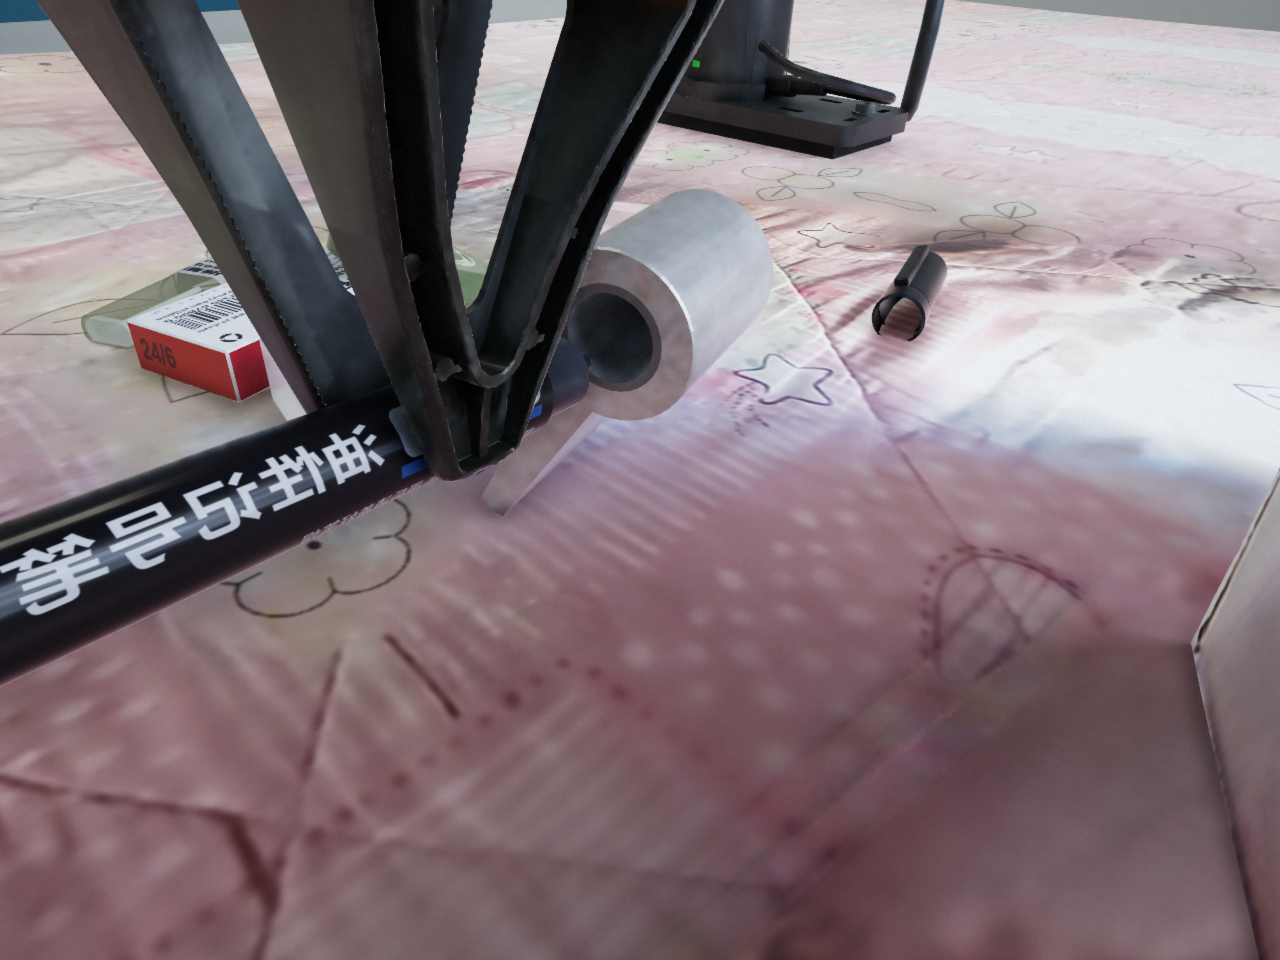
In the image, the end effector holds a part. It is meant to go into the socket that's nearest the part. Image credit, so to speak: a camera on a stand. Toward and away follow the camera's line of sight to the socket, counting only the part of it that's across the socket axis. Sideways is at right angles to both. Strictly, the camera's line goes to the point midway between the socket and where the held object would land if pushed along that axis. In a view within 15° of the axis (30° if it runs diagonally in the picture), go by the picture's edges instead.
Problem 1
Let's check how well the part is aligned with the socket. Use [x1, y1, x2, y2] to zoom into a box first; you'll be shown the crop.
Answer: [290, 170, 680, 560]
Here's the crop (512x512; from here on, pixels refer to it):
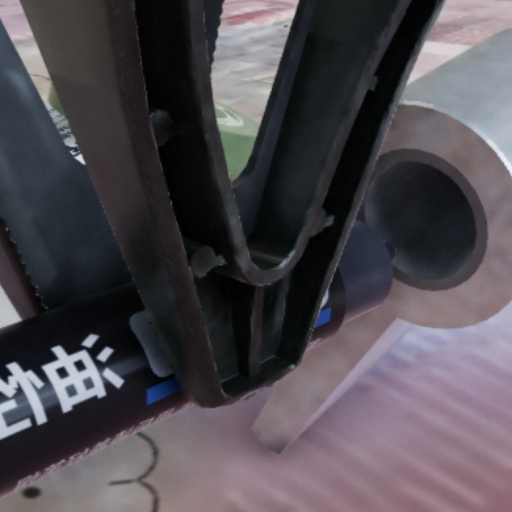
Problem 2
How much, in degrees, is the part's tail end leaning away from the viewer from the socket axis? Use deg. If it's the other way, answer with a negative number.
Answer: 1
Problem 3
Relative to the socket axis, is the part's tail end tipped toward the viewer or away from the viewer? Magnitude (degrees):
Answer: away, 1°
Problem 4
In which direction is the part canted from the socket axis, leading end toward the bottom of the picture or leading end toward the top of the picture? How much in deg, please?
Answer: down, 10°
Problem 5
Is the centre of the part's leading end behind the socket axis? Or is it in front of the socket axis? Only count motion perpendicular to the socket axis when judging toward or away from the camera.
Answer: behind
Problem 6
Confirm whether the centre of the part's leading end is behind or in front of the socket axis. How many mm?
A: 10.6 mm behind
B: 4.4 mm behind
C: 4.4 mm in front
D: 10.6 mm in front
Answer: B
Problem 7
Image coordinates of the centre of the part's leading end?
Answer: (391, 250)
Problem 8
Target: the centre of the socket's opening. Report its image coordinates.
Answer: (419, 221)
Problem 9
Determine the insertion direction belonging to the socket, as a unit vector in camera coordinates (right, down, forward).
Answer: [0.43, -0.49, 0.76]
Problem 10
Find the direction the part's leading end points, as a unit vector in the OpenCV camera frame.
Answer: [0.54, -0.35, 0.76]
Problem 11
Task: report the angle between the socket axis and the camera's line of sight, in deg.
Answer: 36°
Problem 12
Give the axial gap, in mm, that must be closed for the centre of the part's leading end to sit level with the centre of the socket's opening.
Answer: 2.6 mm
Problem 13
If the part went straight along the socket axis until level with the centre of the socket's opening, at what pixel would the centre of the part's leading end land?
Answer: (400, 242)
